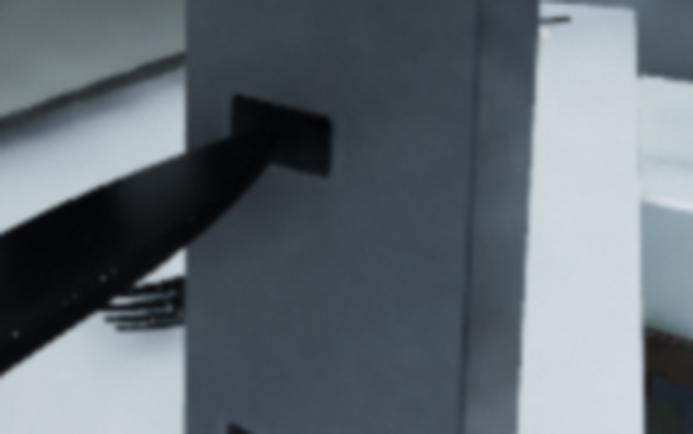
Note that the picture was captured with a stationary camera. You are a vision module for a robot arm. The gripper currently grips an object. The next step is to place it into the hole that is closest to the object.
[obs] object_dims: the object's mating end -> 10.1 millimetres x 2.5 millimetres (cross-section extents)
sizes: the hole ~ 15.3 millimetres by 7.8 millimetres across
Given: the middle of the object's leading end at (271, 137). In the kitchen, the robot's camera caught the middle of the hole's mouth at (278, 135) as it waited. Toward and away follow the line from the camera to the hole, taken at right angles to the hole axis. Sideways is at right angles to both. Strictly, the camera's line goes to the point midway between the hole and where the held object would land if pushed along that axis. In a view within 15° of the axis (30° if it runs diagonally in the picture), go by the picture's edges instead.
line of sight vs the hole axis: 40.3 degrees
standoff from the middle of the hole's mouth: 1.7 mm
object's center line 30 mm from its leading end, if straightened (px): (65, 238)
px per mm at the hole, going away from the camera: 6.2
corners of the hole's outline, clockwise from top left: (231, 92), (332, 117), (330, 181), (231, 150)

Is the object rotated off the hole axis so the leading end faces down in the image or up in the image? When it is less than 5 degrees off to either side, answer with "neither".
neither

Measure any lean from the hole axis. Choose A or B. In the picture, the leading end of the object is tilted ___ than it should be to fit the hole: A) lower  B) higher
B

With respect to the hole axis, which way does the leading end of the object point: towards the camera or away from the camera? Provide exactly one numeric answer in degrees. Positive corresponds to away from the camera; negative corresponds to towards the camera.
+4.3

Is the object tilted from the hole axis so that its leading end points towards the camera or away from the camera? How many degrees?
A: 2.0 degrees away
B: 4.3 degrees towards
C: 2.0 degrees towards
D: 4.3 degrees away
D
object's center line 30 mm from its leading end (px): (87, 249)

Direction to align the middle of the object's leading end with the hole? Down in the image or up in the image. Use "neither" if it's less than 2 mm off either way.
neither
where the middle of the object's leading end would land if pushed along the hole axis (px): (279, 133)
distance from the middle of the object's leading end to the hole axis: 0.3 mm
